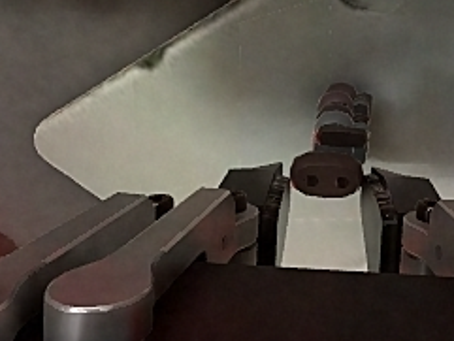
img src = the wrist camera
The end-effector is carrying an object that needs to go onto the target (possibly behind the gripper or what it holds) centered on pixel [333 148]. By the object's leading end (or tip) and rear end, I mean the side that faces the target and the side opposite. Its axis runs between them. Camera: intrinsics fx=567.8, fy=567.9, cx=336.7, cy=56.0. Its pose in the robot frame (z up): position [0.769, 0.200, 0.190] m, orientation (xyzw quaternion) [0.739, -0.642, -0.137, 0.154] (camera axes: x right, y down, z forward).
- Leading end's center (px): x=326, y=166
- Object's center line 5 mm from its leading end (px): x=326, y=177
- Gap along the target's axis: 9.6 mm
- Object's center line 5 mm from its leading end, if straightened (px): x=326, y=176
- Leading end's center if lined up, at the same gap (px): x=332, y=166
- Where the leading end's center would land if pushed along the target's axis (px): x=327, y=149
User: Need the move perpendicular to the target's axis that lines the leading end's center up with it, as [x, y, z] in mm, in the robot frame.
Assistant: [0.6, -1.8, 0.0]
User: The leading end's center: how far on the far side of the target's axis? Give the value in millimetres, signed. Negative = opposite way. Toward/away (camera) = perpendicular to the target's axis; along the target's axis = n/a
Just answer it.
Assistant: 0.4
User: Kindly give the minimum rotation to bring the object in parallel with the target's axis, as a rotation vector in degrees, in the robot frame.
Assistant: [-1, 2, 0]
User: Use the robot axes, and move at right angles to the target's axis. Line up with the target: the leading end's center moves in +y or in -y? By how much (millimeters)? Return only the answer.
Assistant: -y, 1.8 mm
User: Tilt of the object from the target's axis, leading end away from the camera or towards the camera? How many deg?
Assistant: Towards, 1.9°
